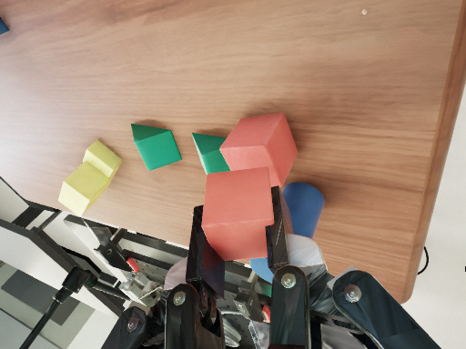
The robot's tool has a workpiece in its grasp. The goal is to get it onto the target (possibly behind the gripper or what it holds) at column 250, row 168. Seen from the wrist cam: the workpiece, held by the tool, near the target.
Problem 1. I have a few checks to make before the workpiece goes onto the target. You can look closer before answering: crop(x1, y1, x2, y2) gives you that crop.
crop(150, 90, 340, 280)
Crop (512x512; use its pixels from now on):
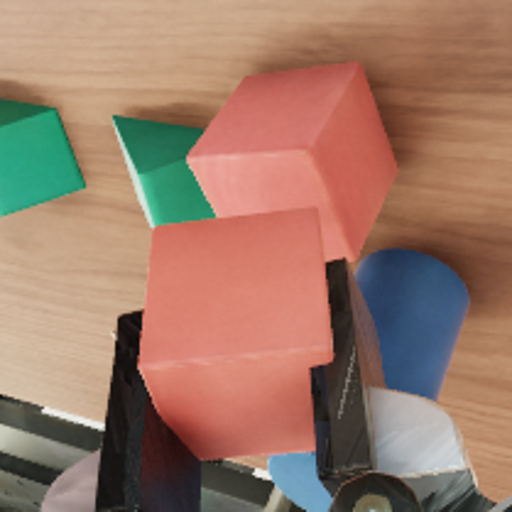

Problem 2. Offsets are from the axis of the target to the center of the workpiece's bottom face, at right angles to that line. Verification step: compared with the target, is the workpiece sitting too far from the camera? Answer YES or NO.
NO

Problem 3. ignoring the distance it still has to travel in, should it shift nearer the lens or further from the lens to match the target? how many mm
further from the lens, 8 mm

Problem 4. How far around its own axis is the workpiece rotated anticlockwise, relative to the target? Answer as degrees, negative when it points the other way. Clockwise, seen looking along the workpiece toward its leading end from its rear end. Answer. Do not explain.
-16

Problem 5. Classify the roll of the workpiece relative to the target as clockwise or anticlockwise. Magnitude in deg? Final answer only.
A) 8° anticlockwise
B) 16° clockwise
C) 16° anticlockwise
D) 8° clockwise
B
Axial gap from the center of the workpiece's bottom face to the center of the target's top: 21 mm
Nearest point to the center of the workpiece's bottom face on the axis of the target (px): [225, 286]

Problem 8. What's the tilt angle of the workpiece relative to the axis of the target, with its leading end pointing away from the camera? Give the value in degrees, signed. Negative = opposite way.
10

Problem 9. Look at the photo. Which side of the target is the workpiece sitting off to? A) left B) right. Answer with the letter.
B

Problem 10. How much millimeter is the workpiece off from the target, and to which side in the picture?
2 mm to the right
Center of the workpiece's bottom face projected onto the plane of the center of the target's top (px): [291, 192]
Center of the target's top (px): [269, 210]

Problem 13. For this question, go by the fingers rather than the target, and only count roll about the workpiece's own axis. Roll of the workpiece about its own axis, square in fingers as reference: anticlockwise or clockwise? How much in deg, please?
12° clockwise
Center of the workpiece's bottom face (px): [247, 270]
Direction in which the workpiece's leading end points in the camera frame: [0.00, -0.73, 0.69]
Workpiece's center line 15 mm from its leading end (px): [248, 338]
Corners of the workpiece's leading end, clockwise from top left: [150, 223], [319, 203], [332, 311], [185, 326]
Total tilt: 25°
